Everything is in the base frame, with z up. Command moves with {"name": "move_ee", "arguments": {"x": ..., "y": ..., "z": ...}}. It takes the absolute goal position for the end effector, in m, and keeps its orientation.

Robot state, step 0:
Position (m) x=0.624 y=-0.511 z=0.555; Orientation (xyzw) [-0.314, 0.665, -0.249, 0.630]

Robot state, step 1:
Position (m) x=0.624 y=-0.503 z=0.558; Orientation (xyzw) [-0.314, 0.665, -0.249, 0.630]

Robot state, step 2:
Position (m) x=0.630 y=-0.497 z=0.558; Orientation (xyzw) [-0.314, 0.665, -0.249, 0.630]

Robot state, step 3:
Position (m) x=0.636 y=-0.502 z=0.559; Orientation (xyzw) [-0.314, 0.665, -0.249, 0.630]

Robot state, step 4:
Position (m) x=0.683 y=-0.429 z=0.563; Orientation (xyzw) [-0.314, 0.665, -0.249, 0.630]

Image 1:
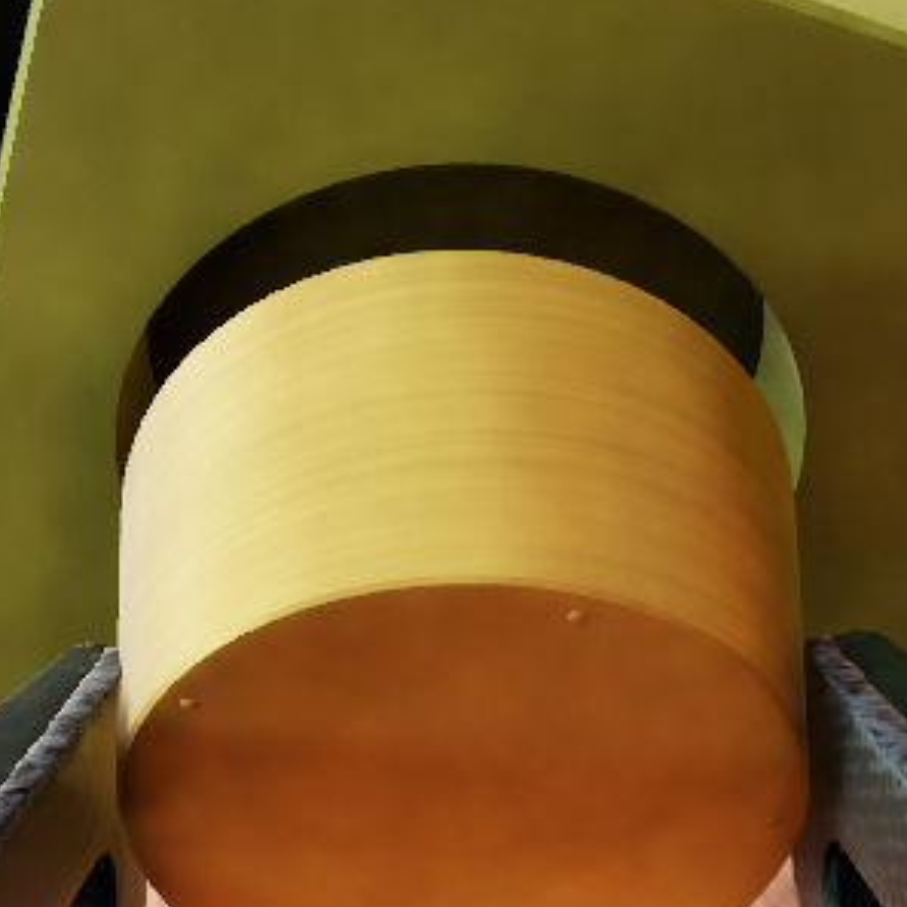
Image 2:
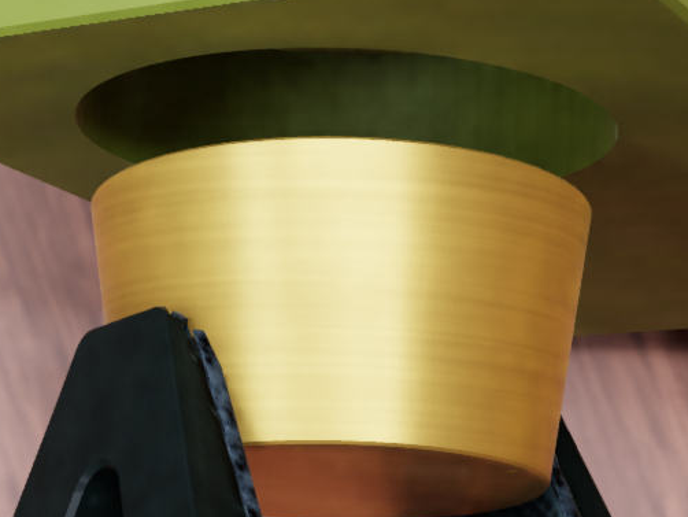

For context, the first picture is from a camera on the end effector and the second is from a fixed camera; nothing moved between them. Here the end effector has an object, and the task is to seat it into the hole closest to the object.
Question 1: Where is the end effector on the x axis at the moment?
0.683

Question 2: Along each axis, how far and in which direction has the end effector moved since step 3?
x=0.047 y=0.073 z=0.004
